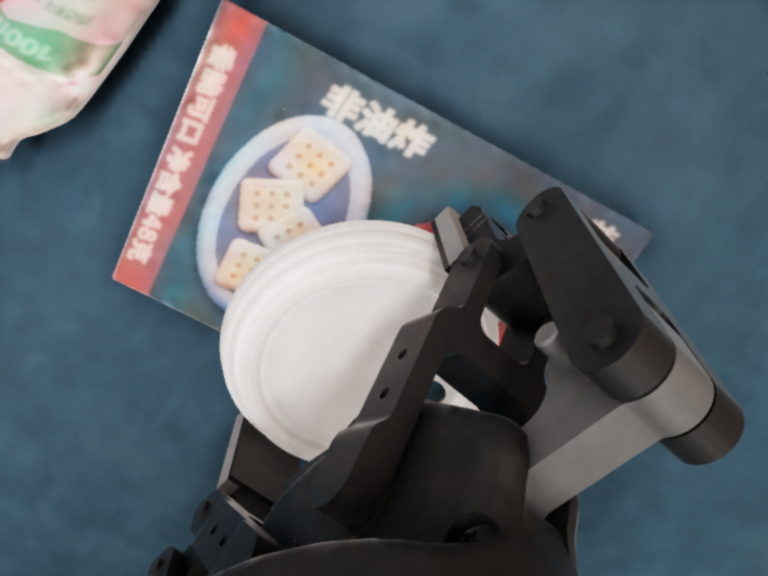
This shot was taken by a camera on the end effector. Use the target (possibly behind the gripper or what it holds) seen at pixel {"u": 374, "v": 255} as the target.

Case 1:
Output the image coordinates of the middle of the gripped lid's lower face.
(361, 346)

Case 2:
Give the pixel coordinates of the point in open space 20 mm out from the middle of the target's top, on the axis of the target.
(370, 271)

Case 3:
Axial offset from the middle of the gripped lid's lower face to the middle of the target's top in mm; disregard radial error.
Unclear from nearly end-on: roughly 5 to 27 mm. A side view would settle it.

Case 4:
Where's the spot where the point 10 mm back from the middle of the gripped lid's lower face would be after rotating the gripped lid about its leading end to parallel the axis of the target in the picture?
(359, 359)

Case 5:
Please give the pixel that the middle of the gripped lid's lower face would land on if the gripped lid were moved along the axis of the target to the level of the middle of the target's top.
(366, 325)

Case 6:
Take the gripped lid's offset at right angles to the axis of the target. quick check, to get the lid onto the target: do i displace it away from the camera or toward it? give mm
toward the camera, 24 mm

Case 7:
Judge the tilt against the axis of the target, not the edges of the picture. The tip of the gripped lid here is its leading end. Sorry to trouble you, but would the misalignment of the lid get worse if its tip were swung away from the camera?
No

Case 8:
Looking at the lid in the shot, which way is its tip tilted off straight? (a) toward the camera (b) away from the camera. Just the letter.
a
